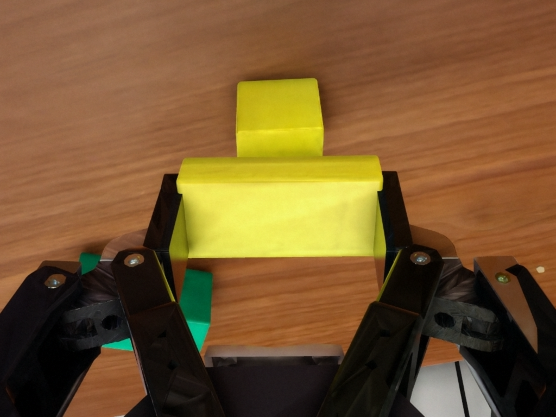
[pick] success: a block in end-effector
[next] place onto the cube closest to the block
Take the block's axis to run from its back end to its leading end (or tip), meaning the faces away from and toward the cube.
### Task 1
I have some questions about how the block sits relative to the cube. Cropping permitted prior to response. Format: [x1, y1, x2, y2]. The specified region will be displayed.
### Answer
[150, 80, 460, 390]
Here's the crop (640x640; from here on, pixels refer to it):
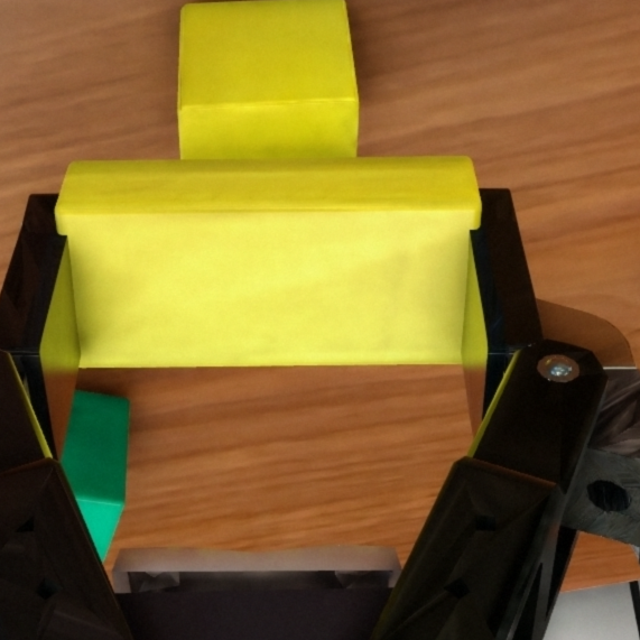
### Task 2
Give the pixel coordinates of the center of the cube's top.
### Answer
(268, 173)
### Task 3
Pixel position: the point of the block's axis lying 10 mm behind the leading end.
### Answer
(270, 272)
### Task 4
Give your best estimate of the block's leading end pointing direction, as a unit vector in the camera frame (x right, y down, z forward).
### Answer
[0.02, -0.54, 0.84]
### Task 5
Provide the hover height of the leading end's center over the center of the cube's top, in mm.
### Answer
15.5 mm
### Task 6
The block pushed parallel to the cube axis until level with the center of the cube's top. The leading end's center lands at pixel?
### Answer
(267, 173)
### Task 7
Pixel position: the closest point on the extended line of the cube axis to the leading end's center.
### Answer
(272, 237)
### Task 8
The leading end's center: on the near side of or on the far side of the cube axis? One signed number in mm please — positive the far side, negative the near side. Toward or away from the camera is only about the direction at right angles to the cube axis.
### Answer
0.1
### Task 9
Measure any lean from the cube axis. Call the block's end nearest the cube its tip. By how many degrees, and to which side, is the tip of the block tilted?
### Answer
3° to the right
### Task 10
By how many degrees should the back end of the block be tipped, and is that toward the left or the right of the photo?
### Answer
3°, toward the right.
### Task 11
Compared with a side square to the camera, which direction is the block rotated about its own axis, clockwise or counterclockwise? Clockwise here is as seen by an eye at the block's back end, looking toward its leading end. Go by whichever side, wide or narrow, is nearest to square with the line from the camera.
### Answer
counterclockwise
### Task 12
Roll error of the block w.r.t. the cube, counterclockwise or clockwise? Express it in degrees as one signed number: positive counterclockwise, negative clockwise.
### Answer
-1
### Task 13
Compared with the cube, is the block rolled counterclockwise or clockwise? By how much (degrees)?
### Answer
clockwise, 1°
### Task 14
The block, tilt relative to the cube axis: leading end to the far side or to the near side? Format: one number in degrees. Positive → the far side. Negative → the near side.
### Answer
11
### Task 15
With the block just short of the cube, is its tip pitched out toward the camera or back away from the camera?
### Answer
Back away from the camera
